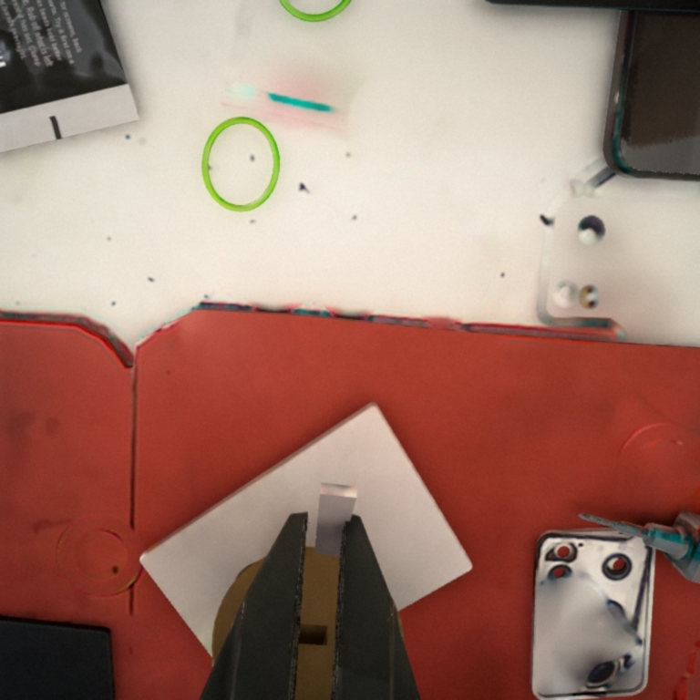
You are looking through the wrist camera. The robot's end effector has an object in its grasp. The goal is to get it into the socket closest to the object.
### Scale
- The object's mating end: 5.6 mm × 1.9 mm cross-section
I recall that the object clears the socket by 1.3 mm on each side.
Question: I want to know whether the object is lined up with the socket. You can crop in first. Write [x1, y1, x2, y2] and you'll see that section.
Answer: [170, 460, 410, 700]
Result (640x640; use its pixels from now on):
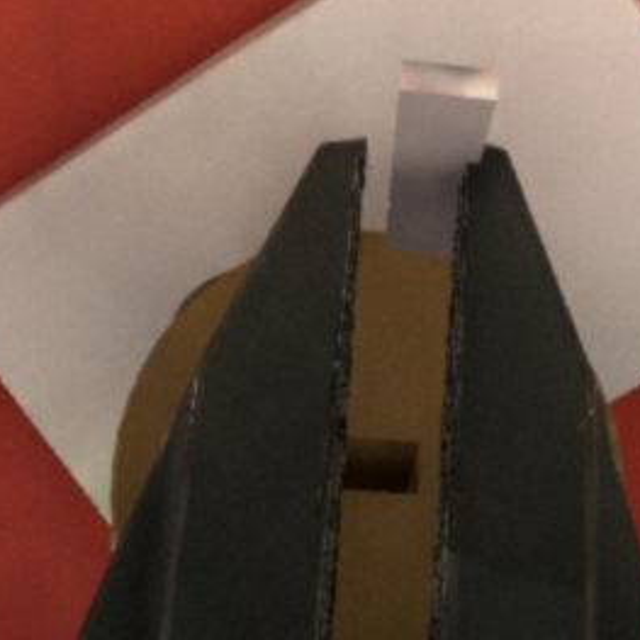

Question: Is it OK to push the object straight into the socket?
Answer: Not yet. Swing the object's rear end 9 degrees to the far side, pivoting on its leading end. Shift the object 4 mm to the near side. Then guide it straight in.
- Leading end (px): [422, 244]
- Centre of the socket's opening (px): [373, 464]
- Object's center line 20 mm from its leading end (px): [443, 146]
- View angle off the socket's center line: 21 degrees
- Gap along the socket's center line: 32 mm
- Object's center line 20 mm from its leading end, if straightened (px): [455, 102]
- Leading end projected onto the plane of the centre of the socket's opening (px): [382, 418]
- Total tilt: 9 degrees
